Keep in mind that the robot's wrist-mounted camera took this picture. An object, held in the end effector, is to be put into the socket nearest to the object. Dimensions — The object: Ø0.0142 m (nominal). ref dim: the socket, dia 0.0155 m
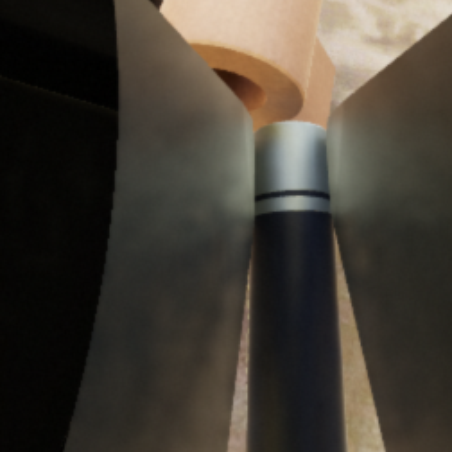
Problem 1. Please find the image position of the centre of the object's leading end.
[290, 129]
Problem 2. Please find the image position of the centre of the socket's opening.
[223, 91]
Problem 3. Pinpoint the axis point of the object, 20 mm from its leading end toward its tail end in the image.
[292, 241]
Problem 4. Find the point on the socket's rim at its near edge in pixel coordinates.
[224, 70]
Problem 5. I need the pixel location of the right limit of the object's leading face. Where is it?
[326, 131]
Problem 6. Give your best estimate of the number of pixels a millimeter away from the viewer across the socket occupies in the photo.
2.5
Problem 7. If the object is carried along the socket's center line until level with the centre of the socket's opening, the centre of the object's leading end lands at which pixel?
[293, 112]
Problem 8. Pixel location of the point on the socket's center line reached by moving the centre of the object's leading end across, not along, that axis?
[219, 108]
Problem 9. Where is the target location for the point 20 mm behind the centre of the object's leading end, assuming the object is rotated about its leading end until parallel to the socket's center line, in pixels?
[270, 240]
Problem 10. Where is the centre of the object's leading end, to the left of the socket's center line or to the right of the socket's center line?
Right
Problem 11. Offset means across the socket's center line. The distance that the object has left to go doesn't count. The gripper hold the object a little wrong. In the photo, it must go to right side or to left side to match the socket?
Left side
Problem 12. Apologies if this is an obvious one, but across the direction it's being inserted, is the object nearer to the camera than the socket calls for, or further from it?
further
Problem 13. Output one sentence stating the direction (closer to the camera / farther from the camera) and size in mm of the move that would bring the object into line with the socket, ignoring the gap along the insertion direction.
Move it 2.5 mm closer to the camera.
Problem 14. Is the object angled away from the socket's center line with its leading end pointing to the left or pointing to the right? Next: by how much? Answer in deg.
11 degrees left
